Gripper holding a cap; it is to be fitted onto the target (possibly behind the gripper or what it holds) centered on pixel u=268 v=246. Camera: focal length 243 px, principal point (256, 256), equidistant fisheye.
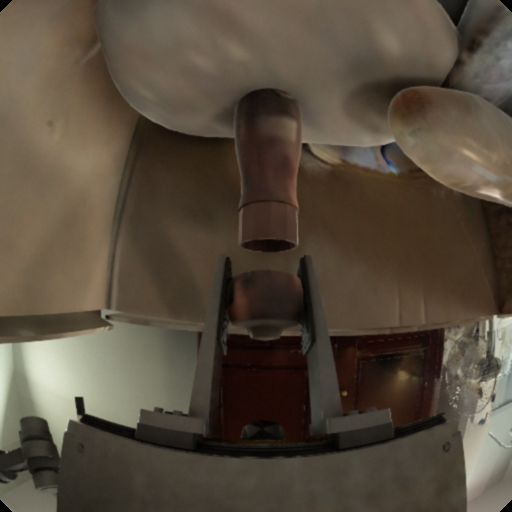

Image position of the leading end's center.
(265, 283)
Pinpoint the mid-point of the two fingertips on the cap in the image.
(264, 268)
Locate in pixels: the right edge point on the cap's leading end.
(300, 283)
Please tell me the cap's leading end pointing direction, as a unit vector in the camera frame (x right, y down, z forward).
[0.02, -0.90, 0.43]
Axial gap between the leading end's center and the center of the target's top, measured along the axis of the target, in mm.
21 mm
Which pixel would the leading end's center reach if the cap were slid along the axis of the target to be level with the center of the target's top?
(265, 245)
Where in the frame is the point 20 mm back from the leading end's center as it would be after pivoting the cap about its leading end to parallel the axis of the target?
(264, 319)
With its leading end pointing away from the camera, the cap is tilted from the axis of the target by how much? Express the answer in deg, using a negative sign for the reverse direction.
14
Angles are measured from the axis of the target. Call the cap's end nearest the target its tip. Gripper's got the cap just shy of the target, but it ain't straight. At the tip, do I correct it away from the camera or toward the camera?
Toward
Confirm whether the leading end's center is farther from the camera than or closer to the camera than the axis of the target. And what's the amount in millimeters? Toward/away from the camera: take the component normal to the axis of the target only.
Can't tell exactly from this view: somewhere between 8 mm closer and 2 mm farther. A closer look or another angle would help.
